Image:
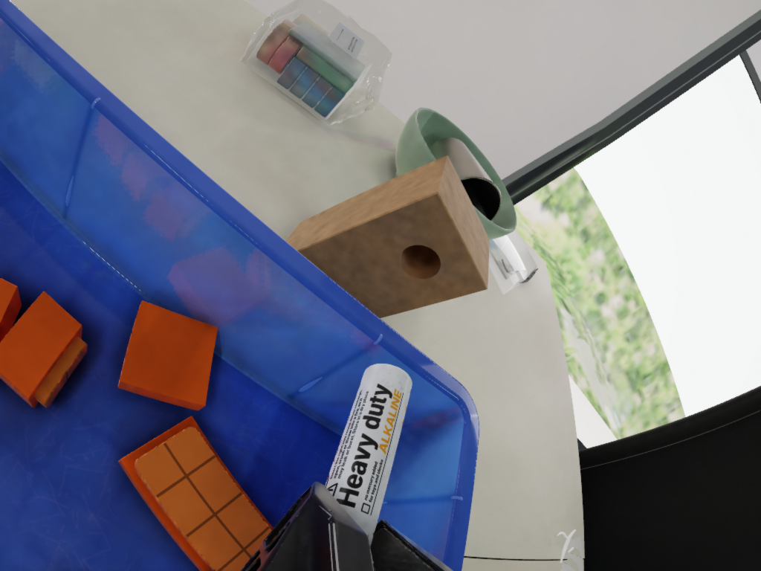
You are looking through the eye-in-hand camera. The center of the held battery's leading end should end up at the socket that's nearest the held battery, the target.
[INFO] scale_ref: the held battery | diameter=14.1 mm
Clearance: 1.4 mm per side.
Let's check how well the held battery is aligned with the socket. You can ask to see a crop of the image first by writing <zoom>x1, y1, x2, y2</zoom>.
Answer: <zoom>130, 131, 570, 571</zoom>
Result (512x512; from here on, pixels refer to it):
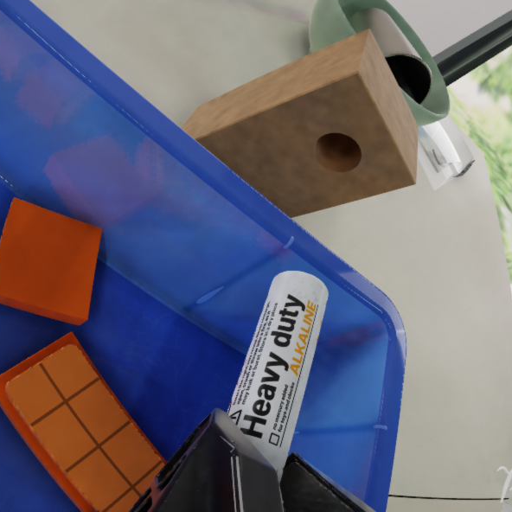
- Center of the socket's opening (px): [337, 153]
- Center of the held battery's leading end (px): [300, 287]
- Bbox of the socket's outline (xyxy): [313, 132, 361, 172]
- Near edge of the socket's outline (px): [342, 133]
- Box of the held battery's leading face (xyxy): [273, 268, 329, 303]
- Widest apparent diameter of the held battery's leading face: 57 px
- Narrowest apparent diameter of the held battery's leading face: 33 px
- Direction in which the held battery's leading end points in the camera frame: [0.24, -0.63, 0.74]
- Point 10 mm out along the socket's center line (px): [332, 170]
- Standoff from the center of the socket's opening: 61.8 mm
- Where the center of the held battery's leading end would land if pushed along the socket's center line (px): [341, 143]
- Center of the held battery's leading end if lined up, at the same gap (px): [295, 296]
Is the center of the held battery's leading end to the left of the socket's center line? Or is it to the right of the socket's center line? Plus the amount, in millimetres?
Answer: Right, 0.5 mm
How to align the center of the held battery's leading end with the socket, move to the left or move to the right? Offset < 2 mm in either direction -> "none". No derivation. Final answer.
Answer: none
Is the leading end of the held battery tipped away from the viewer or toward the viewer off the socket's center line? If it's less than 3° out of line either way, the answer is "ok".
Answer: ok
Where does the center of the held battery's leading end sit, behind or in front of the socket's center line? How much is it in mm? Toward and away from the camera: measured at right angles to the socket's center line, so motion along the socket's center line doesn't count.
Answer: In front, 4.7 mm
